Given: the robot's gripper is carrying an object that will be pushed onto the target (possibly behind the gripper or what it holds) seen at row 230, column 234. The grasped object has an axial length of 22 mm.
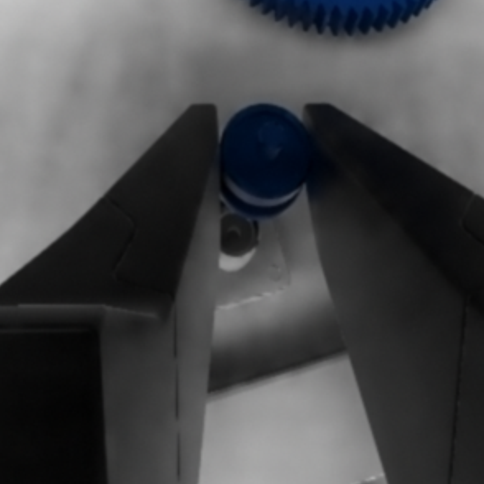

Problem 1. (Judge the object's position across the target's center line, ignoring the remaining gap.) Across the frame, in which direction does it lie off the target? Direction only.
right

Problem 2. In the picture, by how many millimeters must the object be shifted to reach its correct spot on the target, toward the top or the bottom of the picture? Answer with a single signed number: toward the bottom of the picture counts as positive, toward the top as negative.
+8.3 mm

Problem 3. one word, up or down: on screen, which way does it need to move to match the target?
down
